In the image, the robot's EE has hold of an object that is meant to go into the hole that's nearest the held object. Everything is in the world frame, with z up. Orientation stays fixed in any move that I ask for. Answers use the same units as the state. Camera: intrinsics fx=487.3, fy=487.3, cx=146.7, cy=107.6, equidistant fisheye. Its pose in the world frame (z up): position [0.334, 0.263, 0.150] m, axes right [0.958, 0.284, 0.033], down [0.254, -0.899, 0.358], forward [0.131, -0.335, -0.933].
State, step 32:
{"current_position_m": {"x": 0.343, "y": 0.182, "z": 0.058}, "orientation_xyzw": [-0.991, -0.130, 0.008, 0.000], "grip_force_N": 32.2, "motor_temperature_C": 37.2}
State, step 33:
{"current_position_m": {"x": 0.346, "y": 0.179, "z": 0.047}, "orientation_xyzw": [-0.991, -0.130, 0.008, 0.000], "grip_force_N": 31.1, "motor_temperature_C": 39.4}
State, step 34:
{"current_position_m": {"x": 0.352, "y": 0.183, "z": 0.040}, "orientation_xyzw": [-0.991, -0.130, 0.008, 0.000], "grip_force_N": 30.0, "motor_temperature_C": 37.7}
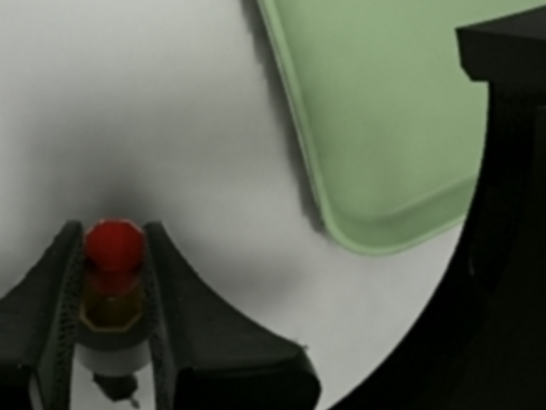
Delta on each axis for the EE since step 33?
{"x": 0.006, "y": 0.004, "z": -0.007}
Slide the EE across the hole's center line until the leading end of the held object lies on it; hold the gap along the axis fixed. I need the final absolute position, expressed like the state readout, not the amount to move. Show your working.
Now at {"x": 0.352, "y": 0.183, "z": 0.040}
Move by {"x": -0.001, "y": 0.000, "z": -0.001}
x: 0.352 - 0.001 = 0.351
y: 0.183 + 0.000 = 0.183
z: 0.040 - 0.001 = 0.039
Final answer: {"x": 0.351, "y": 0.183, "z": 0.039}
